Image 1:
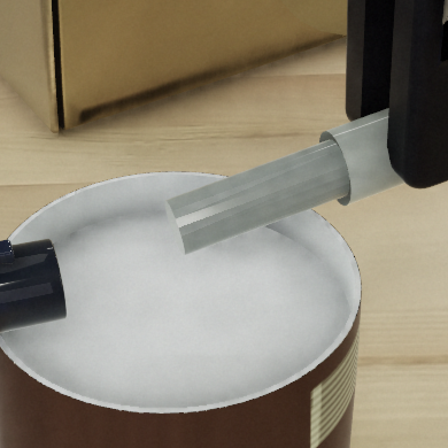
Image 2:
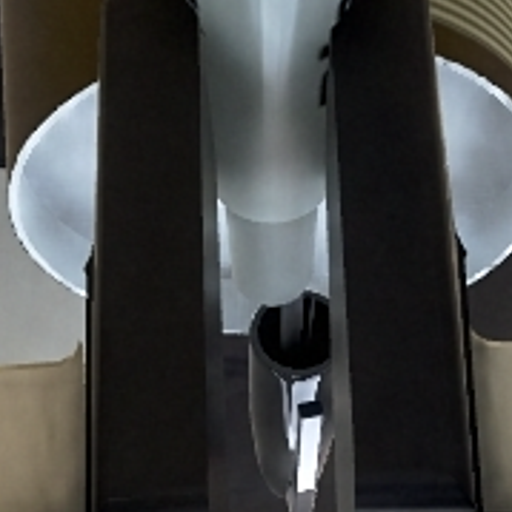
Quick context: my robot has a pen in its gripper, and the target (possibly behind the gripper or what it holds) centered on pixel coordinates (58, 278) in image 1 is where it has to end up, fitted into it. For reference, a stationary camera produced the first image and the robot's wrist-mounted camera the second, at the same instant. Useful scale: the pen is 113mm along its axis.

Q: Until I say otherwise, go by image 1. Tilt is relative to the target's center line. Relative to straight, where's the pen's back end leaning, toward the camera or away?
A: It's leaning toward the camera.
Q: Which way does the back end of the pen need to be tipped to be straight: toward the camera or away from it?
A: The back end needs to be tipped away from the camera.
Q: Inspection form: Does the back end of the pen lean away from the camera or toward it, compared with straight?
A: The back end leans 5° toward the camera.
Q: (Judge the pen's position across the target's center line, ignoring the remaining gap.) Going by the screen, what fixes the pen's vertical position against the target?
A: Bring it lower
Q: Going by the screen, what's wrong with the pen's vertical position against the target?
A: It's high
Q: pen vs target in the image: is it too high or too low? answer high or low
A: high
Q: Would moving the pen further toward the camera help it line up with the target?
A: Yes
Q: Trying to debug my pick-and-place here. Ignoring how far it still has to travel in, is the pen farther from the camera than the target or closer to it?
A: Farther
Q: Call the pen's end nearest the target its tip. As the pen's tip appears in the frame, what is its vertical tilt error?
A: Tip tilted down
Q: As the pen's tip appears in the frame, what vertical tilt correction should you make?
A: Tip tilted up
